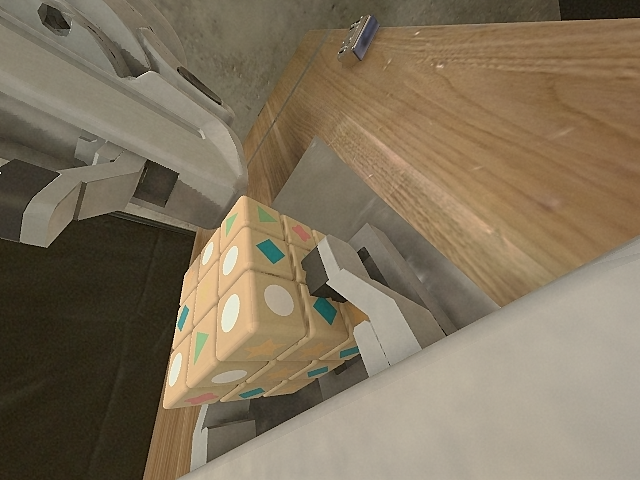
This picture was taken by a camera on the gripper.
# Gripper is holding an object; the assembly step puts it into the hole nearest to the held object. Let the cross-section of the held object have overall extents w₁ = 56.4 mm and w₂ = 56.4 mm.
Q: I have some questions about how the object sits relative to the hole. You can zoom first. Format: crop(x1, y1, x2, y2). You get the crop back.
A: crop(160, 90, 550, 480)
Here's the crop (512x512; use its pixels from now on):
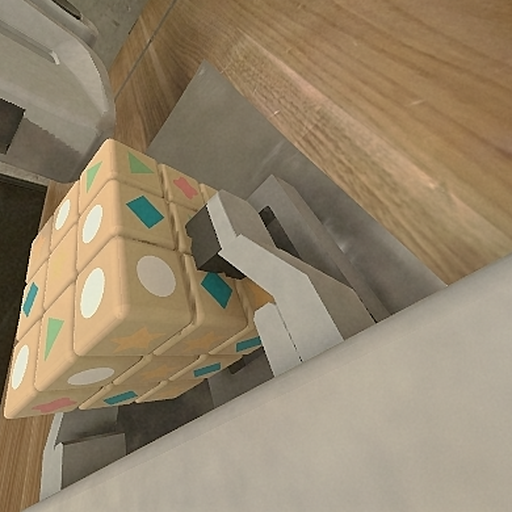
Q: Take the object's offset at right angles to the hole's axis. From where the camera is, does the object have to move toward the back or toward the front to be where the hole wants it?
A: back
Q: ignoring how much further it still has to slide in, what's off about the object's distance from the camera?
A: it's too close
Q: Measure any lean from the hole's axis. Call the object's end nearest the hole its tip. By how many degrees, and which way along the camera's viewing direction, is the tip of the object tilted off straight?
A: 3° away from the camera
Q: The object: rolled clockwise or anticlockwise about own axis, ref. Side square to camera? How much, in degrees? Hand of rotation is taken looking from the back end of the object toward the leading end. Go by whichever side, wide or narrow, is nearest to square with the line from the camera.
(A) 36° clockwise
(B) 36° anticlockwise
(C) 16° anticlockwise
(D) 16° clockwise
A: B
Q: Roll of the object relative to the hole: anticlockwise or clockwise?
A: clockwise
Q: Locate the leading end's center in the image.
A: (205, 291)
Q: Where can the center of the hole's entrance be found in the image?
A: (250, 284)
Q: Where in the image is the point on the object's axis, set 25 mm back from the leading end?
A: (153, 281)
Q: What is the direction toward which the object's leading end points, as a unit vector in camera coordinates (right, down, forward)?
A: [0.71, 0.33, 0.63]
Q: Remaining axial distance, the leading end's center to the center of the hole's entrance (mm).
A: 34.7 mm
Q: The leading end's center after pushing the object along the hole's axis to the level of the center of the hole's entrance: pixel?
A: (261, 302)
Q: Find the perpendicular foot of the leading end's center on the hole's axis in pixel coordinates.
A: (196, 270)
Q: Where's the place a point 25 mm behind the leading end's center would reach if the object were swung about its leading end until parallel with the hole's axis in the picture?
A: (151, 279)
